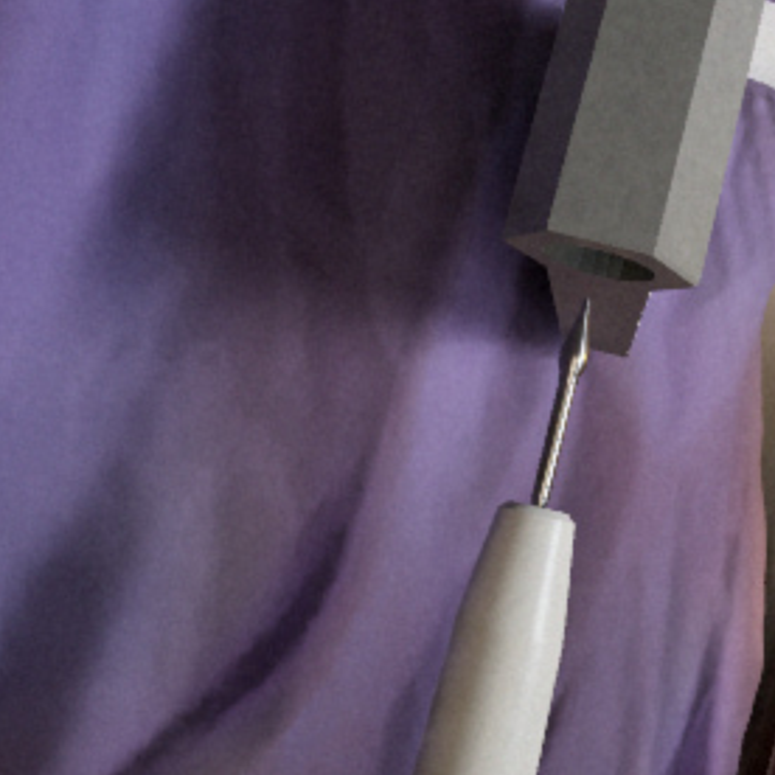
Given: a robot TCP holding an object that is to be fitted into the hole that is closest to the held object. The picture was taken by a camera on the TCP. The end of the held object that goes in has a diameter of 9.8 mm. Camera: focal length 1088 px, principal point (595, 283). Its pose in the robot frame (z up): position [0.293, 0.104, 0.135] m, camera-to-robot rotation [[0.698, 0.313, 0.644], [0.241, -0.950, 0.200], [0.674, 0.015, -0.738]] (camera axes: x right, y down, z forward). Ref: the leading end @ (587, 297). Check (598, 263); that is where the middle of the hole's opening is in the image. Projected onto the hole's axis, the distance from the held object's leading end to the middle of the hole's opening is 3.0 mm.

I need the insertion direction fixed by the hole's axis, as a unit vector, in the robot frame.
[0.00, 1.00, 0.00]

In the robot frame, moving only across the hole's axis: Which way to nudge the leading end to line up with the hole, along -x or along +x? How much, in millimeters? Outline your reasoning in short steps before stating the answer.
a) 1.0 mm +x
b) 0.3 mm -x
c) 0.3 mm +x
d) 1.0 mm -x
Move right ≈ 0.2 mm, along [0.76, 0.00, 0.66]
Move to the far side ≈ -1.7 mm, along [0.66, 0.00, -0.76]
x: 0.2 × 0.76 + -1.7 × 0.66 = -1.0 mm
So: d

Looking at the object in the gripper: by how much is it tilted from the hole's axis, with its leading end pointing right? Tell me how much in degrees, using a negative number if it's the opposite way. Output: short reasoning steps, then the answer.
Leading end at (587, 297)
30 mm back along its center line: (510, 630)
If it were straight, that would be at (503, 627)
The difference has a component of 6.8 px right
At about 11.6 px/mm, that's 6.8 / 11.6 = 0.6 mm
Its tail end leans asin(0.6 / 30) = 1° that way, so its leading end points left
So: -1

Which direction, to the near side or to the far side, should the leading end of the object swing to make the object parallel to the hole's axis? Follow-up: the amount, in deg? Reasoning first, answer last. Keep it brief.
If it were straight, the object would be seen about 79° from end-on
It's seen about 78° from end-on
Its tail end leans 79 - 78 = 1° to the near side, so its leading end points to the far side
So: near side, 1°

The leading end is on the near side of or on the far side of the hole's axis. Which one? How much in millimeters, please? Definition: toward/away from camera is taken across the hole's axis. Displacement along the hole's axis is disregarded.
far side, 1.7 mm

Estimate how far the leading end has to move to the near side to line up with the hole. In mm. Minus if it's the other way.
1.7

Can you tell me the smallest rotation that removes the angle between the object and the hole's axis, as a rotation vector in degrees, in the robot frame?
[2, 0, 0]

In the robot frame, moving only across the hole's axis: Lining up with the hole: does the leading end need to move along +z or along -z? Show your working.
Move right ≈ 0.2 mm, along [0.76, 0.00, 0.66]
Move to the far side ≈ -1.7 mm, along [0.66, 0.00, -0.76]
z: 0.2 × 0.66 + -1.7 × -0.76 = 1.4 mm
So: +z

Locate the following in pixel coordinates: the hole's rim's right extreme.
(655, 277)

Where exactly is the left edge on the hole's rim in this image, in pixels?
(542, 249)

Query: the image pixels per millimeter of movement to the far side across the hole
2.4

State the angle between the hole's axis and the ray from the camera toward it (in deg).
77°

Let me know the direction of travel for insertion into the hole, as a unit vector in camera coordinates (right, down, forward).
[0.24, -0.95, 0.20]

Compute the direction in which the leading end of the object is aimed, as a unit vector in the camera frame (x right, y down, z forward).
[0.22, -0.95, 0.22]

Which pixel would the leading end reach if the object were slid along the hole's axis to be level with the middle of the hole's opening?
(595, 266)

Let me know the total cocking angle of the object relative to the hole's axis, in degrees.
2°
